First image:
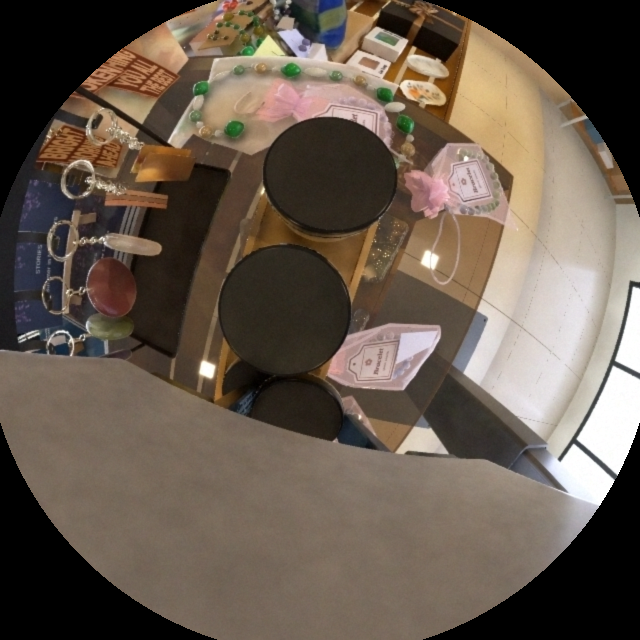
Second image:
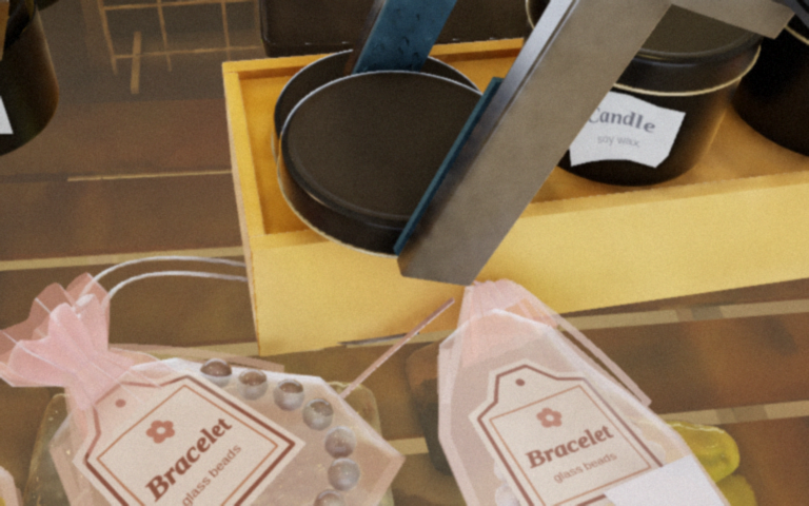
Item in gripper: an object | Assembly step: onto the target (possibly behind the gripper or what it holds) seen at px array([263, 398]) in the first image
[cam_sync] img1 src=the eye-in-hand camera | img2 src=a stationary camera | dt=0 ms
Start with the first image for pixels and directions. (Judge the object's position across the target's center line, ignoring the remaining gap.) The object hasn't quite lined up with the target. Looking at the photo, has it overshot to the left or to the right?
It has overshot to the right.

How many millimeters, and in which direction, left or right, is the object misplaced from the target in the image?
26.5 mm, right

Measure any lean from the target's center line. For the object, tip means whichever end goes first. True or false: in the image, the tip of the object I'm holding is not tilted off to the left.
True

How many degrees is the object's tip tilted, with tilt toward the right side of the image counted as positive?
4.1°

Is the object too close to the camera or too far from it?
Too far

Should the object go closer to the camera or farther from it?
Closer

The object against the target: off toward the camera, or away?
away
